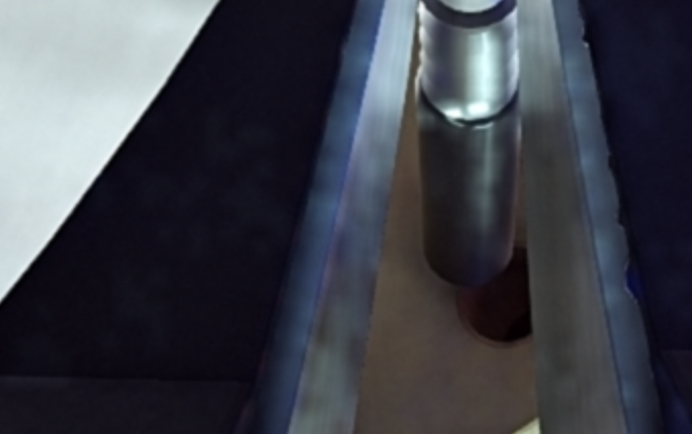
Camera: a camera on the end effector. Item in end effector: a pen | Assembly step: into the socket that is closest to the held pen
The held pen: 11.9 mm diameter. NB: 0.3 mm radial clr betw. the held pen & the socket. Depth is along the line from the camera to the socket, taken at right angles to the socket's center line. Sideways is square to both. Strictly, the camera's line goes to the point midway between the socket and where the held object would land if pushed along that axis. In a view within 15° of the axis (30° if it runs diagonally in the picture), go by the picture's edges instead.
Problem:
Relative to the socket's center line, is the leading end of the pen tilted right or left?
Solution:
left

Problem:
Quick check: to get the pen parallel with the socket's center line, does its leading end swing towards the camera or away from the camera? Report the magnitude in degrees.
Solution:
towards, 8°

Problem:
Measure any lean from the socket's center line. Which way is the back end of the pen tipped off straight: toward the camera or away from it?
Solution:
The back end is tipped toward the camera.

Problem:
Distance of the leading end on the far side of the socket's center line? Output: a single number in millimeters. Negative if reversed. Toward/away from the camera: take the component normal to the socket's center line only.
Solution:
7.7

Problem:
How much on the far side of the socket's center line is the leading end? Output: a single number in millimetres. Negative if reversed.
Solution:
7.7
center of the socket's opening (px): (508, 293)
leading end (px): (467, 246)
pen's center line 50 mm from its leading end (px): (469, 25)
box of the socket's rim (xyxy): [461, 246, 555, 341]
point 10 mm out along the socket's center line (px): (487, 258)
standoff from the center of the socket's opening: 1.6 mm
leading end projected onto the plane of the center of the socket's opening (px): (471, 252)
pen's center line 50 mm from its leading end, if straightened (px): (337, 35)
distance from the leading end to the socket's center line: 7.9 mm
